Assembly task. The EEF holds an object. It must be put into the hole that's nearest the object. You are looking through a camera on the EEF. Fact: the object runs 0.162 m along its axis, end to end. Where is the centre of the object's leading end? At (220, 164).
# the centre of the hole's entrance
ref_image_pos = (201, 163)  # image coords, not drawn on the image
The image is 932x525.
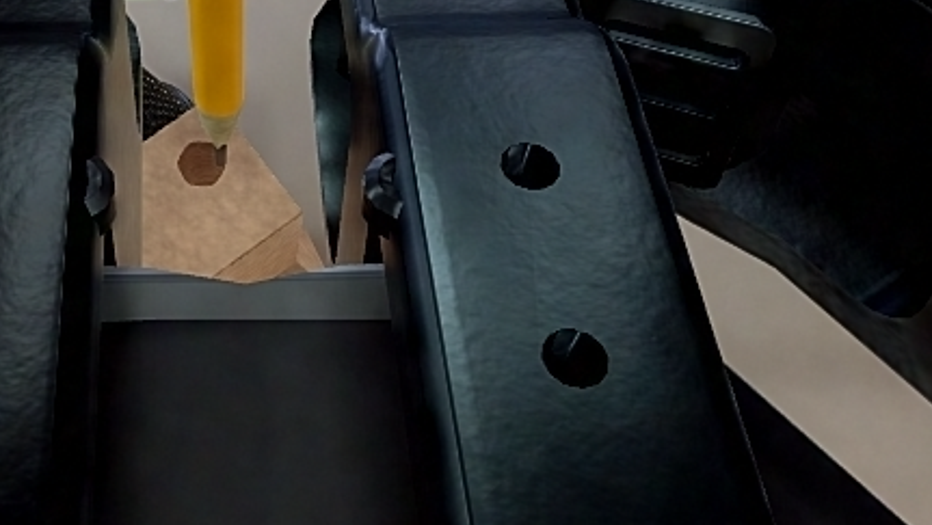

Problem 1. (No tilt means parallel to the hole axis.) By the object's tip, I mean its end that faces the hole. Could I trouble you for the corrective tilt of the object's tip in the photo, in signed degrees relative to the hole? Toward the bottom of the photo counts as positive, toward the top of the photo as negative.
-9°

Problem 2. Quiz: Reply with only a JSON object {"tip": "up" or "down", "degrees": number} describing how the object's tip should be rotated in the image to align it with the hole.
{"tip": "up", "degrees": 9}

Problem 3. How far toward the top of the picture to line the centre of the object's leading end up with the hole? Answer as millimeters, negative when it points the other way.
1.7

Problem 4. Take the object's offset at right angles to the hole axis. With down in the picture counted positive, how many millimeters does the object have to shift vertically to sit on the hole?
-1.7 mm

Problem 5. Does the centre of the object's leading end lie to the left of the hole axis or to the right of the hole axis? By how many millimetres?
right, 3.3 mm

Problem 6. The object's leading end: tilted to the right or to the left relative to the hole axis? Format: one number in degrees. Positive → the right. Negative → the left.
-1

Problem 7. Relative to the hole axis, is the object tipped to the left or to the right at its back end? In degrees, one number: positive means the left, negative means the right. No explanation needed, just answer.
-1
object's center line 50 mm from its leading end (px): (216, 18)
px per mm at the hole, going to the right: 5.9

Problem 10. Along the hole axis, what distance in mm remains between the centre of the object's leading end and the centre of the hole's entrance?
Can't tell exactly from nearly end-on: probably 1 to 26 mm. A side view would settle it.
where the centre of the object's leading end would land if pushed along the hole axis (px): (221, 172)
